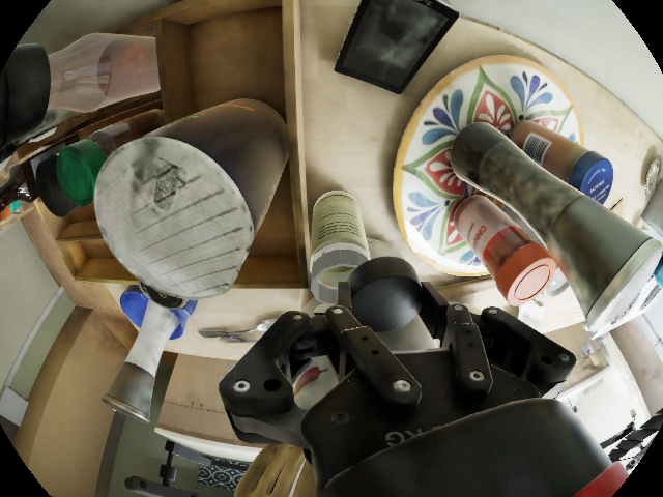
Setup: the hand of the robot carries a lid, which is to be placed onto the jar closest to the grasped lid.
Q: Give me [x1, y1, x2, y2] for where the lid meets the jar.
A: [270, 180, 500, 410]
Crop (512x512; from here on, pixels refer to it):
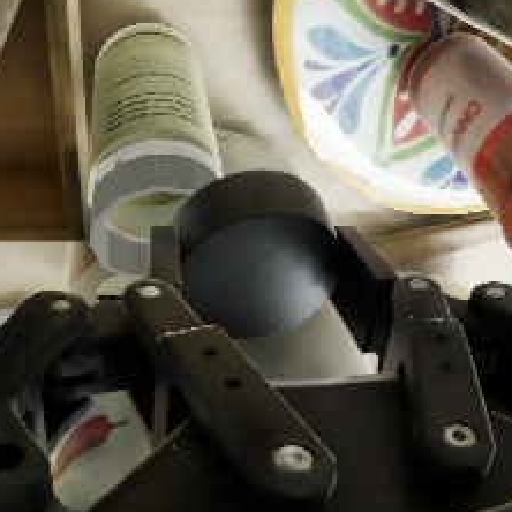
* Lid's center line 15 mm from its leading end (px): (257, 271)
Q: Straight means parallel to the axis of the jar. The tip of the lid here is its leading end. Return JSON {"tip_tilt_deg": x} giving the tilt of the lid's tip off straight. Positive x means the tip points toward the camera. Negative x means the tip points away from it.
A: {"tip_tilt_deg": -6}
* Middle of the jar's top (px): (161, 240)
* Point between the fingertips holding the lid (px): (250, 253)
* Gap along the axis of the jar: 4.6 mm
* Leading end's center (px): (247, 237)
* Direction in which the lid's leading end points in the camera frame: [-0.03, -0.52, 0.85]
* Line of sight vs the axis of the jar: 46°
